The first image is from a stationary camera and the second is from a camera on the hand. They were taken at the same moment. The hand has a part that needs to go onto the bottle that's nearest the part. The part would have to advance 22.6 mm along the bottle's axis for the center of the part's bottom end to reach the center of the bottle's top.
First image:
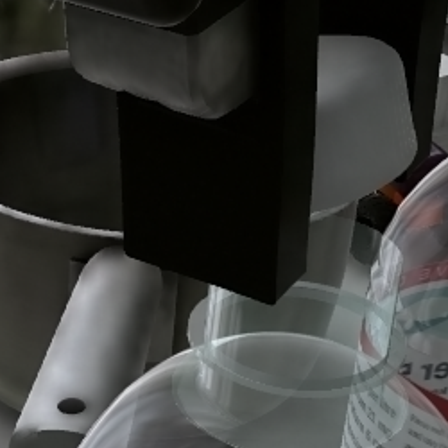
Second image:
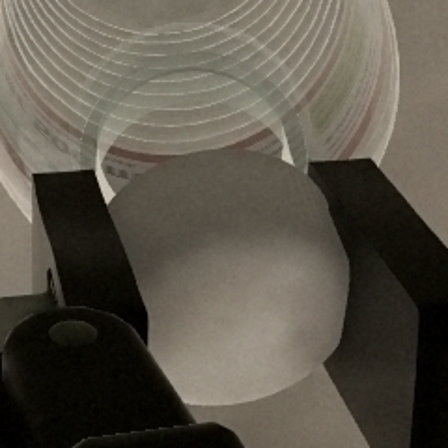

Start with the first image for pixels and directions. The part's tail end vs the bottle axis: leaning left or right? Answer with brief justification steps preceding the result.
Leading end at (301, 165)
10 mm back along its center line: (287, 86)
If it were straight, that would be at (311, 85)
The difference has a component of 24.5 px left
At about 8.59 px/mm, that's 24.5 / 8.59 = 2.9 mm
Its tail end leans asin(2.9 / 10) = 17° that way, so its leading end points right
So: left
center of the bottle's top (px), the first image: (297, 330)
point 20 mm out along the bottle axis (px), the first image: (316, 186)
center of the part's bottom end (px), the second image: (210, 250)
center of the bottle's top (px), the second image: (192, 163)
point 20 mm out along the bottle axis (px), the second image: (200, 225)
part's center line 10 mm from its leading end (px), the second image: (229, 309)
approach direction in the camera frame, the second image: [0.10, -0.33, 0.94]
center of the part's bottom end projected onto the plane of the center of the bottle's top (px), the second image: (199, 177)
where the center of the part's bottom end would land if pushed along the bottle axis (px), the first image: (281, 328)
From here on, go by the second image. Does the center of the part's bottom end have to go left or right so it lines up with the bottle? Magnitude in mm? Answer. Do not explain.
left, 0.7 mm
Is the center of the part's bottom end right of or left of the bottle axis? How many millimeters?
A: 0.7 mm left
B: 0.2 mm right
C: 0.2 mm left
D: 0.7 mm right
D
